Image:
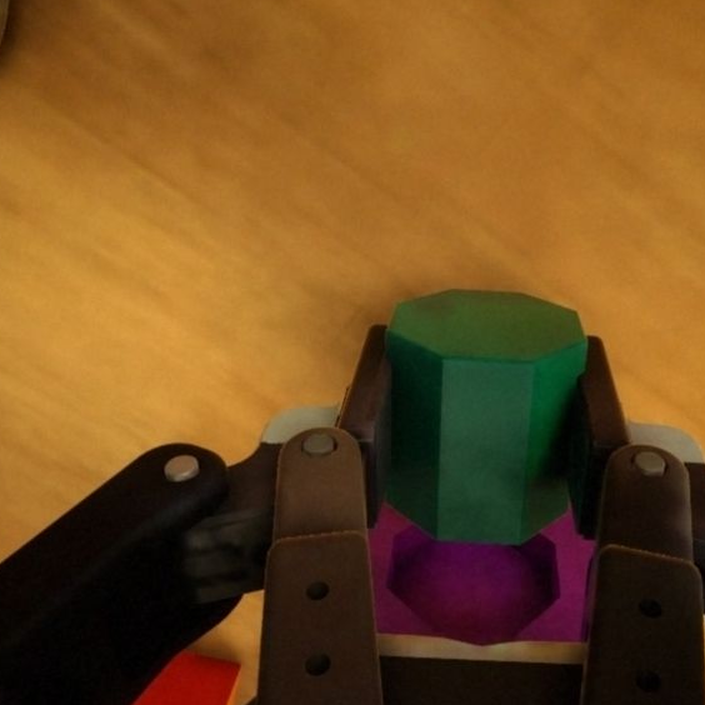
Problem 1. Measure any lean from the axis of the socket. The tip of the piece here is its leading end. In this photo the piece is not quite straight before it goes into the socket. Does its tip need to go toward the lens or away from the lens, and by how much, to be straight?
Away from the lens, 5°
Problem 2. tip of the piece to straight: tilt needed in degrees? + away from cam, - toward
+5°
